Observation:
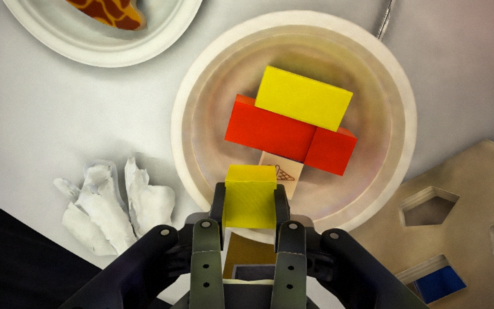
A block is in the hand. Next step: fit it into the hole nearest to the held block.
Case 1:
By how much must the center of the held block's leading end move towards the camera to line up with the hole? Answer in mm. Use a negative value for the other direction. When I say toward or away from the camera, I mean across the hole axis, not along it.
-4.1
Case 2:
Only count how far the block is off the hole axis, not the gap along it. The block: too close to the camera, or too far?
Too close
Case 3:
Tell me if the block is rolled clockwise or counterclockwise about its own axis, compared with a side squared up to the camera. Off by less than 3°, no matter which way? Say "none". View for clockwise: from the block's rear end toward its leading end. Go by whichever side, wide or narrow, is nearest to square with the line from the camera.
none
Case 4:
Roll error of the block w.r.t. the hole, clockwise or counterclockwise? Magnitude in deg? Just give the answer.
Counterclockwise, 2°
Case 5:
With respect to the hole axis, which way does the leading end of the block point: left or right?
Left
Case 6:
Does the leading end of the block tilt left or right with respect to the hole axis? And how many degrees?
Left, 5°
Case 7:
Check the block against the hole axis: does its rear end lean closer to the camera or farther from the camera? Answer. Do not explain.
Farther
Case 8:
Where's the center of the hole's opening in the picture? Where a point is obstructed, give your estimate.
[256, 281]
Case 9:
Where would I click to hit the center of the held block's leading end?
[250, 216]
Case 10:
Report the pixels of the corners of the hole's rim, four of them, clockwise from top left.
[236, 266], [278, 265], [279, 298], [231, 298]
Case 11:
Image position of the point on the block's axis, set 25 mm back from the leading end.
[251, 180]
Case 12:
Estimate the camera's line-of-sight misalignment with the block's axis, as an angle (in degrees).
63°
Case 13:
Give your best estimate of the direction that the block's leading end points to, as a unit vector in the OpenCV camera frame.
[-0.02, 0.96, 0.29]
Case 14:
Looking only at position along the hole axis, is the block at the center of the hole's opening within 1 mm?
No
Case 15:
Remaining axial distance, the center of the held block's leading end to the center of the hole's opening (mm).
55.1 mm
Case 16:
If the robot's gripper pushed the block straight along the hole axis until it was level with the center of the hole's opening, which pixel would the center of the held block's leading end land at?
[256, 285]
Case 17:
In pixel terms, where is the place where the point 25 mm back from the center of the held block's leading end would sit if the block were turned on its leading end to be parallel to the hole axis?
[247, 181]
